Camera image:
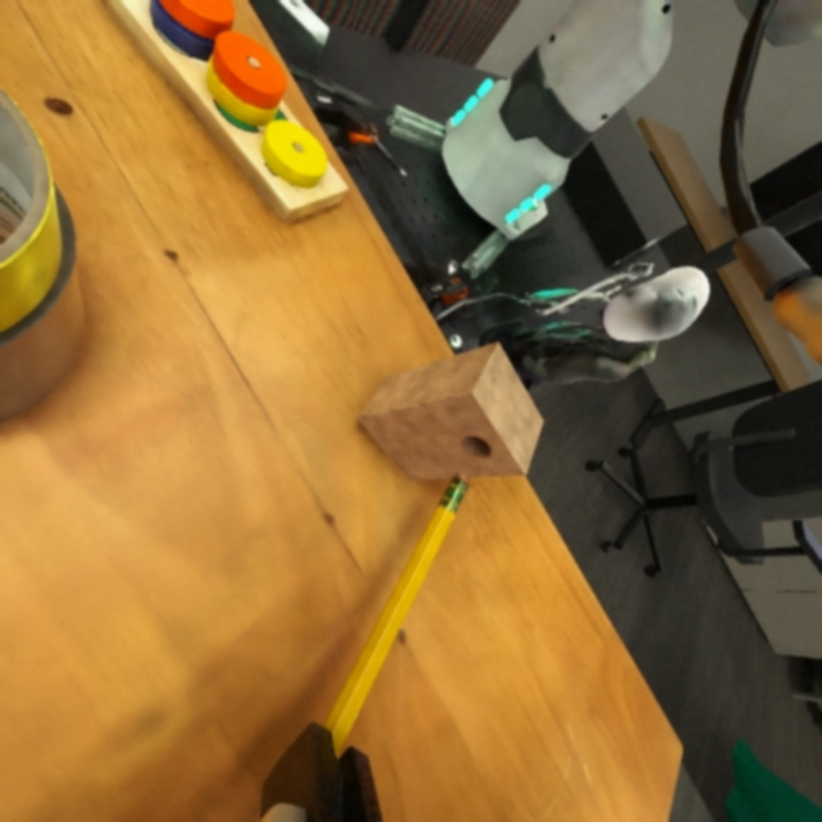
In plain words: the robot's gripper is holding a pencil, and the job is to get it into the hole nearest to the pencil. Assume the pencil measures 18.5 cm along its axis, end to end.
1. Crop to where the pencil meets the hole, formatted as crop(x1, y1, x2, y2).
crop(370, 360, 540, 530)
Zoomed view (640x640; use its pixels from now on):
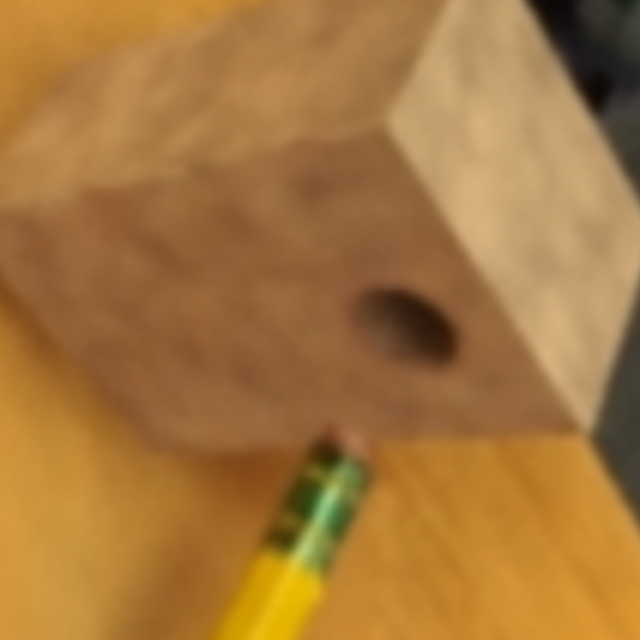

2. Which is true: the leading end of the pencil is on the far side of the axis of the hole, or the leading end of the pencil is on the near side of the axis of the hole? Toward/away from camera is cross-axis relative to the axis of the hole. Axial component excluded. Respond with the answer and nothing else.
Far side

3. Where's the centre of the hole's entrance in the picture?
x=403, y=328

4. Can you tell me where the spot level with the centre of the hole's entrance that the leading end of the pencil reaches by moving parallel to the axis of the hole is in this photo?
x=384, y=369

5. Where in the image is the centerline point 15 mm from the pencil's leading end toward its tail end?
x=300, y=542

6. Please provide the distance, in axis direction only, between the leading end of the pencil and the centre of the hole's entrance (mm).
11

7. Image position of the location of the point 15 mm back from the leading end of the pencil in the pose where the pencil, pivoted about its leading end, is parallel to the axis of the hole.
x=306, y=540

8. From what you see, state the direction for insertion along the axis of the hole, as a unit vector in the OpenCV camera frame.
[0.43, -0.67, 0.61]

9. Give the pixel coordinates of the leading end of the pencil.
x=353, y=437

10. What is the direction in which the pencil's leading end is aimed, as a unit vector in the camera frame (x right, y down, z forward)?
[0.47, -0.70, 0.54]
